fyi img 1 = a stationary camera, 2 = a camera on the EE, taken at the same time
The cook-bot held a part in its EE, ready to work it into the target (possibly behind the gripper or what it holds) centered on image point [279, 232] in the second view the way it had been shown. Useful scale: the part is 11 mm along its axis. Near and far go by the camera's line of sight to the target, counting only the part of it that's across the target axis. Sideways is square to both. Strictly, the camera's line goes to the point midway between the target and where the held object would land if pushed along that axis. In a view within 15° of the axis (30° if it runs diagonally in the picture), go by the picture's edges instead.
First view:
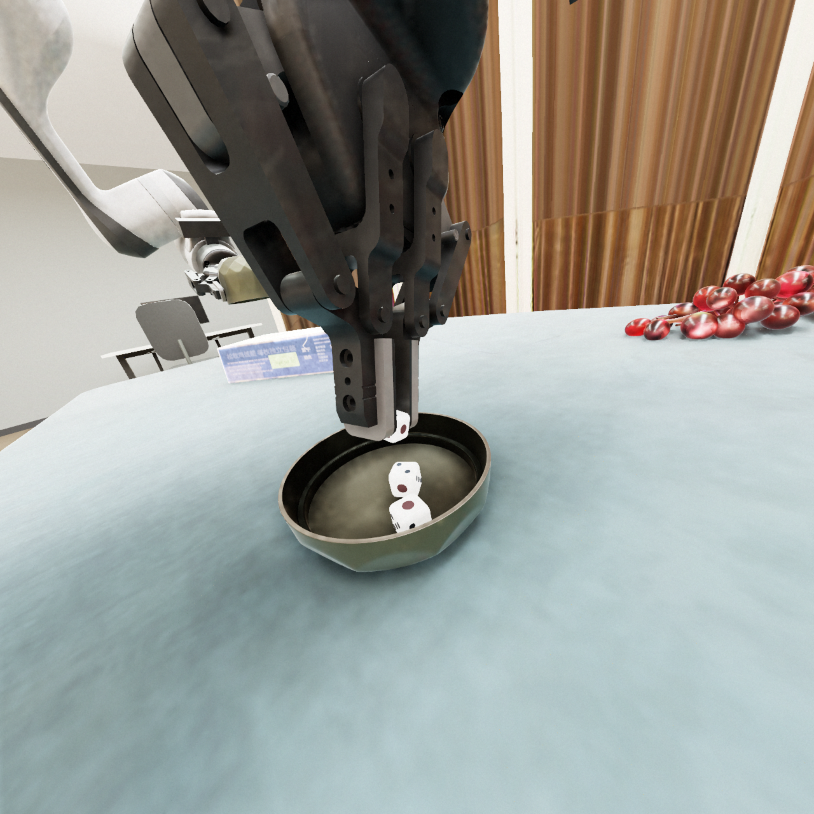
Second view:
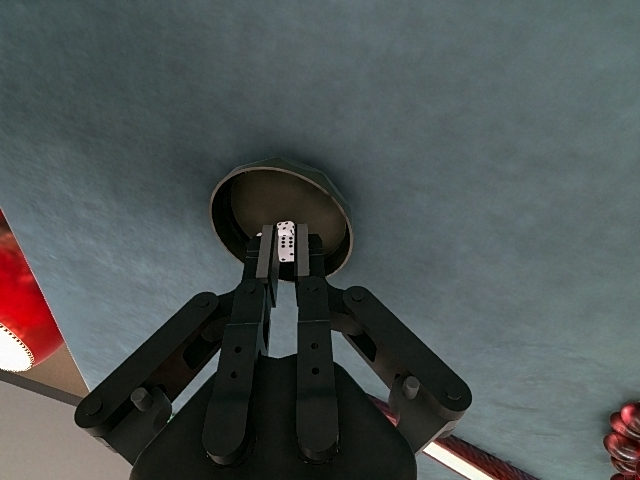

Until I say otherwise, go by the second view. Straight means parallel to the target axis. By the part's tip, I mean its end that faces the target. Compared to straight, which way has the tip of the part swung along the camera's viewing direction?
Toward the camera
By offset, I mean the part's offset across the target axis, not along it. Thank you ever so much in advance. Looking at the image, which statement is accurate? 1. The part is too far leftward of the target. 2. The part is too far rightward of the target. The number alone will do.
2
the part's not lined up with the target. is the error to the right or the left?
to the right
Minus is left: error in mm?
6.0 mm
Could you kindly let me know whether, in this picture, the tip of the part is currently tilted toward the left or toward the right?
The tip is tilted toward the left.
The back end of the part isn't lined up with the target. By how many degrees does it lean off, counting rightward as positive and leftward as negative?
+18°
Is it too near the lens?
Yes
